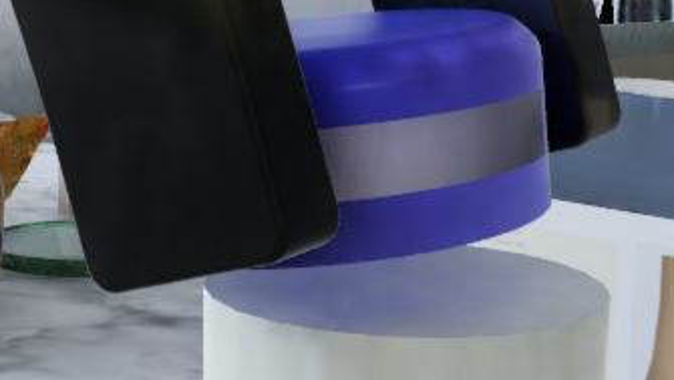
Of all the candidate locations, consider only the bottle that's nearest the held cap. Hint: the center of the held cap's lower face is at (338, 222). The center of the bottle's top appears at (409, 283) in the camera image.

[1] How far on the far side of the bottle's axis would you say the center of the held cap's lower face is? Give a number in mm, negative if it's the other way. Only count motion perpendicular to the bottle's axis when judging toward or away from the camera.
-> 4.2

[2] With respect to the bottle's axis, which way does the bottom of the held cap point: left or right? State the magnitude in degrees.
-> right, 8 deg

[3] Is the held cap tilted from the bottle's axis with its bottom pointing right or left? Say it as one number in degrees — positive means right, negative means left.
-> 8

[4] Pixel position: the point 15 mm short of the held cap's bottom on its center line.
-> (321, 58)

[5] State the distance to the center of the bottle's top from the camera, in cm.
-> 15.3 cm

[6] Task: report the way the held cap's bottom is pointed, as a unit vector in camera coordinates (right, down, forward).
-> [0.09, 0.98, 0.16]

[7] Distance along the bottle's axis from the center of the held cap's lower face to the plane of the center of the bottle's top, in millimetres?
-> 4.5 mm

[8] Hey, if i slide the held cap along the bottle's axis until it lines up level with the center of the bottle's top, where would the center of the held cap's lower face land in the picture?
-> (336, 270)

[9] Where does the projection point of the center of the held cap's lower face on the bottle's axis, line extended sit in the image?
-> (411, 234)
